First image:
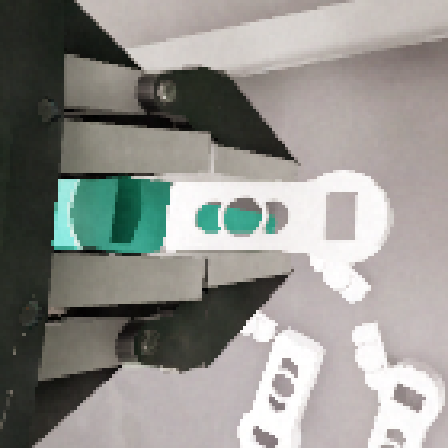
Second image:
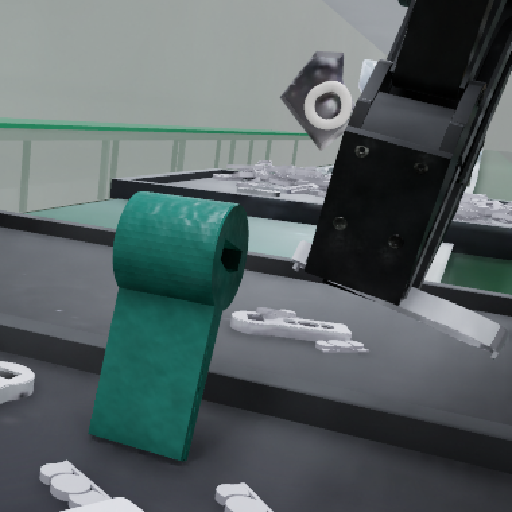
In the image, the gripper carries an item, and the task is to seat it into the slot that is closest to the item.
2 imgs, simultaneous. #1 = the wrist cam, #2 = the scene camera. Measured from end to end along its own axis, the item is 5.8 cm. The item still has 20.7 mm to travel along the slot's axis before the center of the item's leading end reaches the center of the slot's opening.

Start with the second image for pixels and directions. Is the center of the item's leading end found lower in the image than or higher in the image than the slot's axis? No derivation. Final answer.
higher
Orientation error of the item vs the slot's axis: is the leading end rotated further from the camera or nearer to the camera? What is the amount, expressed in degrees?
further, 1 degree
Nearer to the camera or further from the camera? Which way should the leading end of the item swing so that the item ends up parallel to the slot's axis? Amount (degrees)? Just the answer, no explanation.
nearer, 1 degree
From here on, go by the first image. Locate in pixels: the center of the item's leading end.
[175, 218]
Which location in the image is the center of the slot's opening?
[128, 210]
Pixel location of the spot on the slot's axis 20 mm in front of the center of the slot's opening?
[185, 209]
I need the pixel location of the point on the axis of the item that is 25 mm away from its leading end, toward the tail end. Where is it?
[268, 217]
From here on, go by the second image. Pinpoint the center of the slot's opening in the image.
[231, 258]
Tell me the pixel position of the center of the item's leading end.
[299, 256]
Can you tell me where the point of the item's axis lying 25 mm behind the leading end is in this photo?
[381, 293]
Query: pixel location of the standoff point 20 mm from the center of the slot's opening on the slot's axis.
[296, 269]
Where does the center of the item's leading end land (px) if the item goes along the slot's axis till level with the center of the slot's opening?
[231, 246]
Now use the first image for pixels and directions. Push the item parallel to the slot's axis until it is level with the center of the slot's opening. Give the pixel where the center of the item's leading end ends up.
[116, 217]
